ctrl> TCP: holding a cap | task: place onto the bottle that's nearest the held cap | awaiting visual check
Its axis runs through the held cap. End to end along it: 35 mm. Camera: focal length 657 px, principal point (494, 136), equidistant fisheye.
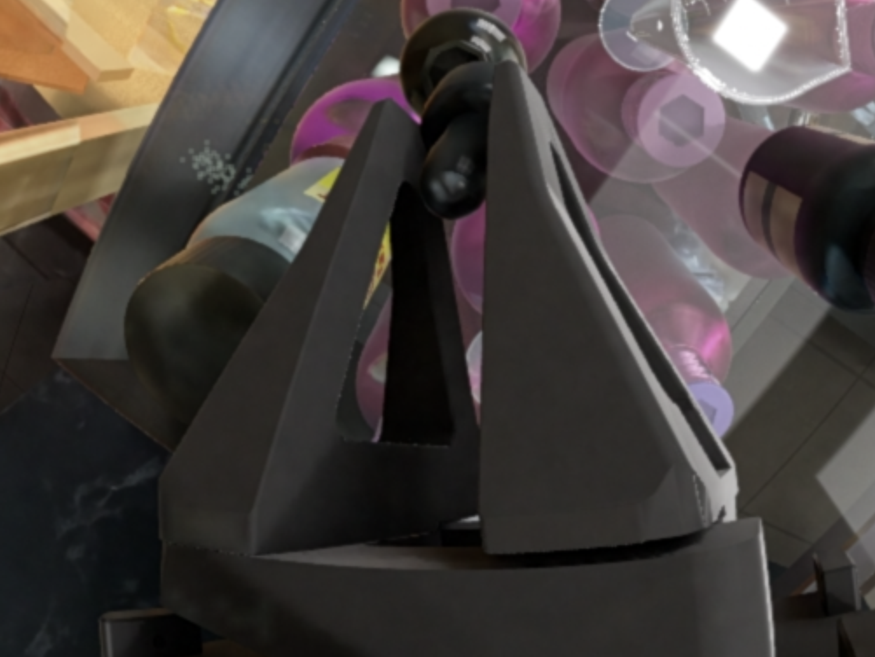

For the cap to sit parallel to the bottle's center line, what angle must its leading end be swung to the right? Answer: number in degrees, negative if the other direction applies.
-9
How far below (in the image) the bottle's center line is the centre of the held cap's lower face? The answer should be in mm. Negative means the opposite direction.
6.0
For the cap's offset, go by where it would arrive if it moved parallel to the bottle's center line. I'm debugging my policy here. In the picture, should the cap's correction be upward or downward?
Upward
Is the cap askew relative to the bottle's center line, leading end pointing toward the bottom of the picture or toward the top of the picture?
Up
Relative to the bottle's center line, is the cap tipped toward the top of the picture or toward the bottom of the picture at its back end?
Down
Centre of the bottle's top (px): (455, 76)
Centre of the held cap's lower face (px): (486, 110)
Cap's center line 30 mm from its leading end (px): (453, 185)
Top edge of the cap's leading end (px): (483, 59)
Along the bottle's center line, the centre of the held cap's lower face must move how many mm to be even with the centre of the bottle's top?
Hard to tell when looking along the axis: about 19 to 35 mm. A look from the side would help.
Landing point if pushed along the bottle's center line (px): (489, 101)
